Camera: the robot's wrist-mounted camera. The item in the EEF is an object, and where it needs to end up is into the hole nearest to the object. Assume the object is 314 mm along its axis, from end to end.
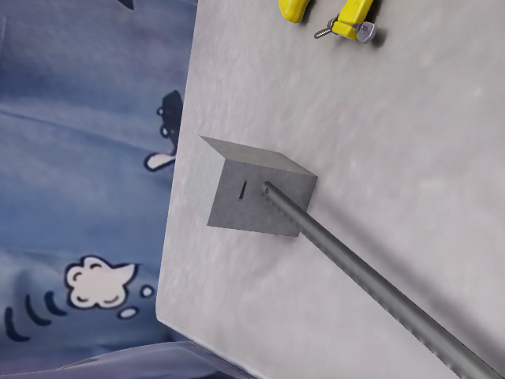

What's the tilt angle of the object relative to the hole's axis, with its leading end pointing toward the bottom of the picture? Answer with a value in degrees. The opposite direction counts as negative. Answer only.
-6
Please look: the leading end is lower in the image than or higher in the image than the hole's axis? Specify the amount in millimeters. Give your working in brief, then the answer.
Leading end at [262, 186], hole at [243, 190]
Gap along the axis ≈ 13.8 mm
Pushed straight in, it lands at [253, 178]
Its miss has a component of 10.3 px toward the top of the picture
Scale that way ≈ 1.51 px/mm
Offset = 10.3 / 1.51 = 6.8 mm
Final answer: higher, 6.8 mm
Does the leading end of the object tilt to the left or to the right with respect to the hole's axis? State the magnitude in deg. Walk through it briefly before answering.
Leading end at [262, 186]
50 mm back along its center line: [308, 226]
If it were straight, that would be at [301, 219]
The difference has a component of 8.5 px to the right
At about 1.79 px/mm, that's 8.5 / 1.79 = 4.7 mm
Its rear end leans asin(4.7 / 50) = 5° that way, so its leading end points to the left
Final answer: left, 5 degrees
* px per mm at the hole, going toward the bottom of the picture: 1.5
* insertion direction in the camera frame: [-0.37, -0.34, 0.87]
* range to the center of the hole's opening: 28.6 cm
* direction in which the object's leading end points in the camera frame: [-0.46, -0.42, 0.79]
